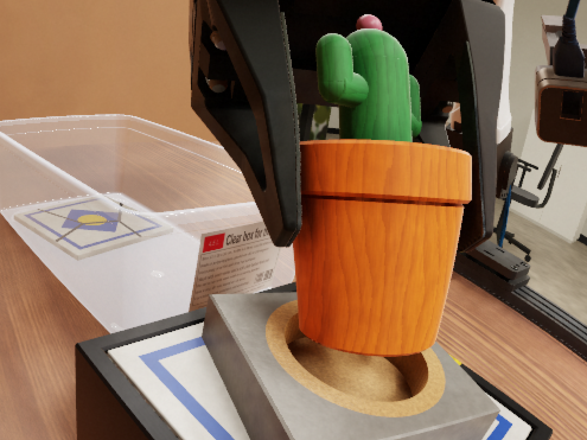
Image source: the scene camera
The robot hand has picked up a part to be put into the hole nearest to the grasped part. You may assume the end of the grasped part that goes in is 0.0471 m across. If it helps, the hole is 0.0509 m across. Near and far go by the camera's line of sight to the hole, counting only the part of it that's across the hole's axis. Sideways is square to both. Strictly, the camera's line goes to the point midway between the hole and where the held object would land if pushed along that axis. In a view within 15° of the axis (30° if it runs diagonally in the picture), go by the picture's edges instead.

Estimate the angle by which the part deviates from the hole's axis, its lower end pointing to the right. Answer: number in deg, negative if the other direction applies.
15

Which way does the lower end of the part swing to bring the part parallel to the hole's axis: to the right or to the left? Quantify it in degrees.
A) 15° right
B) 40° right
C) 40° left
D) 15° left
D

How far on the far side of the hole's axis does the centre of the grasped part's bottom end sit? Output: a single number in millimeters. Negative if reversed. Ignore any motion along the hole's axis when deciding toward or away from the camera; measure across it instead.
-2

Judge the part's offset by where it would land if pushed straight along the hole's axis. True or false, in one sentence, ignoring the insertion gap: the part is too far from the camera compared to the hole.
False, it is not too far from the camera.

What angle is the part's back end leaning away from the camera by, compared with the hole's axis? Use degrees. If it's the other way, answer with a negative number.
11

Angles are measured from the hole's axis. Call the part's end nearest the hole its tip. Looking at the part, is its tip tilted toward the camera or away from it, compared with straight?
toward

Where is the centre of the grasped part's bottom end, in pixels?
[367, 332]

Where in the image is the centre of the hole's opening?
[358, 348]

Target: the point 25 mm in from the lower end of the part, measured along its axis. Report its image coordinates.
[373, 253]

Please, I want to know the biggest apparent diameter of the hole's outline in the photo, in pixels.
152

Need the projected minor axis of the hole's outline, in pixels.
81

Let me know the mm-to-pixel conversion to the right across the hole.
3.0

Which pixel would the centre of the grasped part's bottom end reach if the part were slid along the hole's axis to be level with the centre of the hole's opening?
[359, 352]
